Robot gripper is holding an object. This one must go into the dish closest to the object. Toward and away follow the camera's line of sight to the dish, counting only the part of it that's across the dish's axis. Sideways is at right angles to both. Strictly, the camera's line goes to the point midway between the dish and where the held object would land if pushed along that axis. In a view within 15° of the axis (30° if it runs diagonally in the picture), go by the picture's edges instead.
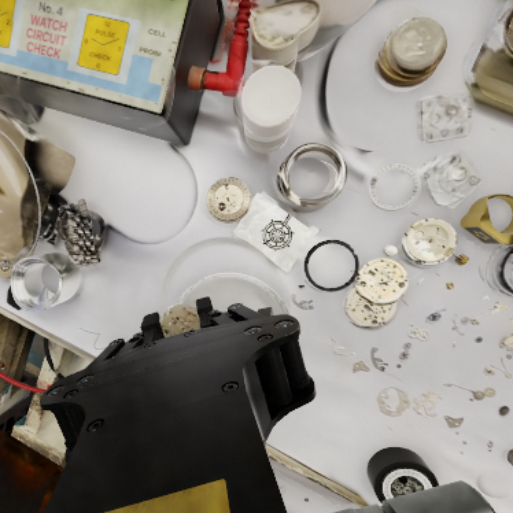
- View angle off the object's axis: 22.9 deg
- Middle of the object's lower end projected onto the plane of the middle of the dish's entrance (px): x=192, y=316
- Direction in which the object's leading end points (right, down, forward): [0.18, -0.18, 0.97]
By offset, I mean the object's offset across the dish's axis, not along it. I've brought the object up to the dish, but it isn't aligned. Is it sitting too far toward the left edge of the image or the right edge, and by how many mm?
The left edge, 25.3 mm
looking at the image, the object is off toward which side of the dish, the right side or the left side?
the left side
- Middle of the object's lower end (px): x=183, y=327
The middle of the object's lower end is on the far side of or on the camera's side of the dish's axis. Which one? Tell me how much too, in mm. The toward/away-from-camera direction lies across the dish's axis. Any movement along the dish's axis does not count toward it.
0.4 mm to the camera's side
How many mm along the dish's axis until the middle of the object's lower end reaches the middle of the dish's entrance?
Can't tell exactly from this far: probably 19 to 39 mm. A closer look would help.
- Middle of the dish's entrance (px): x=228, y=336
